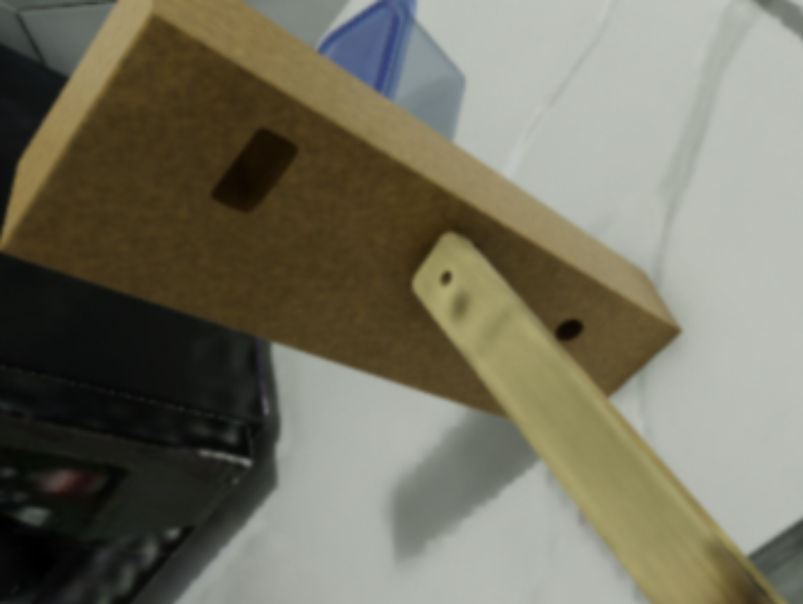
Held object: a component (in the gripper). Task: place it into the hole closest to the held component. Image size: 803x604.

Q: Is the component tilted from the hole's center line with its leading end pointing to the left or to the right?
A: Left
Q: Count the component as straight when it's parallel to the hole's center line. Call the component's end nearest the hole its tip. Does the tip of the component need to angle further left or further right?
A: Further right
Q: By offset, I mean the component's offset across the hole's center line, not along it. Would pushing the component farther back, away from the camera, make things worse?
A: No
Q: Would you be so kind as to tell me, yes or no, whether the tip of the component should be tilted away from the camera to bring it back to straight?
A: No
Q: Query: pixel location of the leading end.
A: (436, 259)
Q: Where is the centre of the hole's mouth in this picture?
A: (443, 266)
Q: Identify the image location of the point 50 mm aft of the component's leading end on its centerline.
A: (513, 352)
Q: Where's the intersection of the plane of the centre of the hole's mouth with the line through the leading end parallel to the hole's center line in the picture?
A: (435, 254)
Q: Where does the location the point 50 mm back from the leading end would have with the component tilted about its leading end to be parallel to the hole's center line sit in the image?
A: (478, 374)
